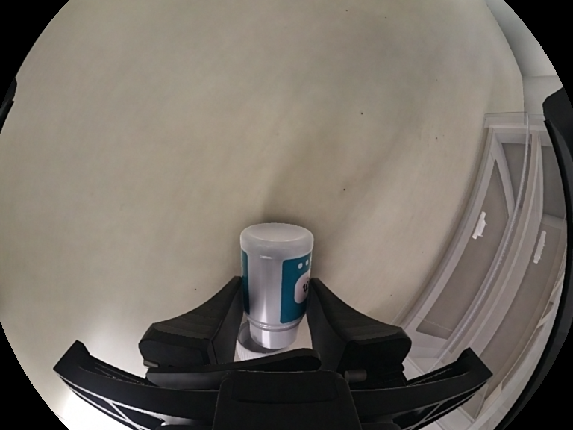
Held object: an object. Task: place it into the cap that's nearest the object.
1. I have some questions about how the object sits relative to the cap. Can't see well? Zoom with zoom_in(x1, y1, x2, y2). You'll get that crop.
zoom_in(140, 190, 360, 410)
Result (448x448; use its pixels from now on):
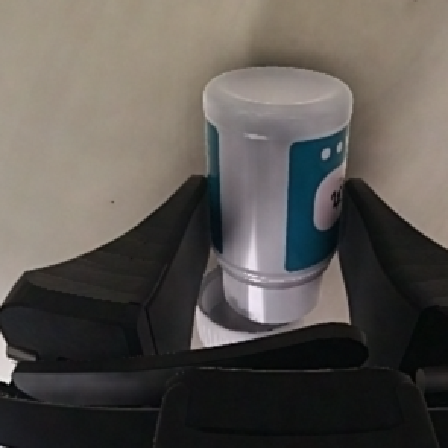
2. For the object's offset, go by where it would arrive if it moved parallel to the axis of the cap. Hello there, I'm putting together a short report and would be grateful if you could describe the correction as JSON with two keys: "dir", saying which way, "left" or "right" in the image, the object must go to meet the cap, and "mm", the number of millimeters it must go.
{"dir": "left", "mm": 7}
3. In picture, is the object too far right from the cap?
Yes
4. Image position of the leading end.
[273, 288]
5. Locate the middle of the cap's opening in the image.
[250, 293]
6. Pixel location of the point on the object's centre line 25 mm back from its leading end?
[274, 227]
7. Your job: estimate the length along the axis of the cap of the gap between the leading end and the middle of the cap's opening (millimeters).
2
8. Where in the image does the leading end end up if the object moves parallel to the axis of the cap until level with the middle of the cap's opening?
[272, 293]
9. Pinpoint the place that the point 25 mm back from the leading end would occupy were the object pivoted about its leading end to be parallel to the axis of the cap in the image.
[275, 226]
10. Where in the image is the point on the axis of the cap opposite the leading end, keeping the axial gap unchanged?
[250, 287]
